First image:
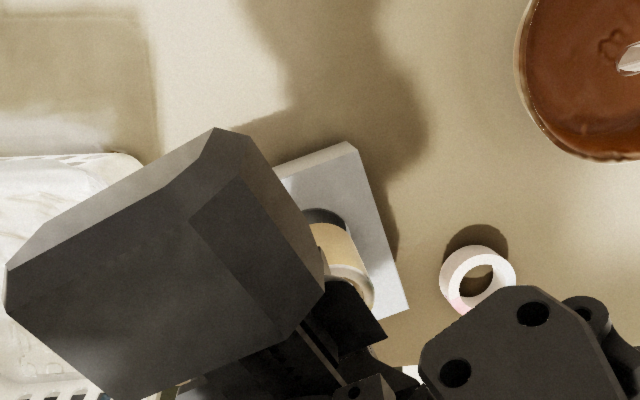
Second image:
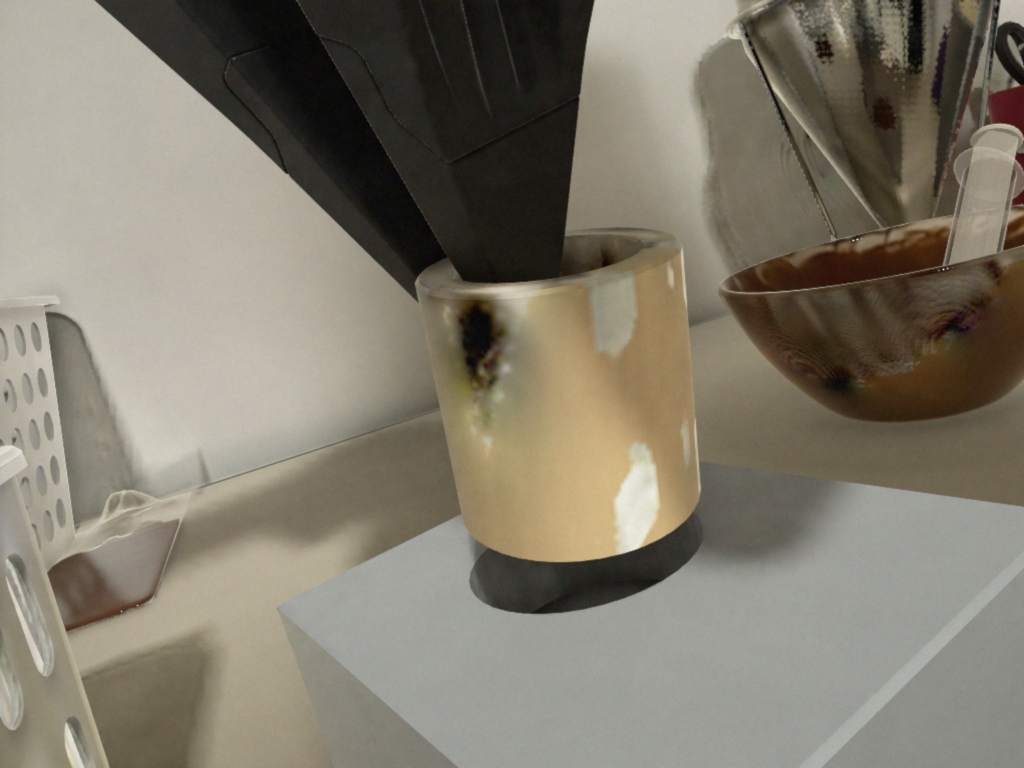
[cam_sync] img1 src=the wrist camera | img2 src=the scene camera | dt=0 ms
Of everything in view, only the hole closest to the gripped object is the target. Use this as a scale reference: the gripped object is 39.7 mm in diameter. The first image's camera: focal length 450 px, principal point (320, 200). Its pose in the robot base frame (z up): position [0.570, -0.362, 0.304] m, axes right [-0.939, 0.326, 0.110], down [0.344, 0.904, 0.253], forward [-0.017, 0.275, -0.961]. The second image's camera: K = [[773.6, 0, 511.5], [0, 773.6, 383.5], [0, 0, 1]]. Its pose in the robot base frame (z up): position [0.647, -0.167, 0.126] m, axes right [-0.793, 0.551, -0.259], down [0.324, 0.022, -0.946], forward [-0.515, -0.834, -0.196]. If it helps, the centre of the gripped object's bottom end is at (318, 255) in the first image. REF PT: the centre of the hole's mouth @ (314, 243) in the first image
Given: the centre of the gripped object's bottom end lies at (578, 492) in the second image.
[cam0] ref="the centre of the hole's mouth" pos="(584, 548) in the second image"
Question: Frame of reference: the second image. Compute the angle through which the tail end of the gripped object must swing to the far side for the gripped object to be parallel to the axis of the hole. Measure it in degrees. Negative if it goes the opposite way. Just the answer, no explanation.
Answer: 9

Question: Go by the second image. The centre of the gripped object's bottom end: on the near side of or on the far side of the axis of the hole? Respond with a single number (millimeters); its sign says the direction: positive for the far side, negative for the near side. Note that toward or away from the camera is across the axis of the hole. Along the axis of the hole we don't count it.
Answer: -2.4
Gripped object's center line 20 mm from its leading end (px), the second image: (563, 382)
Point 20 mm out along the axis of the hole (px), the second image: (555, 441)
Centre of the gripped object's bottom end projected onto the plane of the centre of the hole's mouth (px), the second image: (594, 552)
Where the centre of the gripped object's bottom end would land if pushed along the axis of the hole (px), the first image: (316, 248)
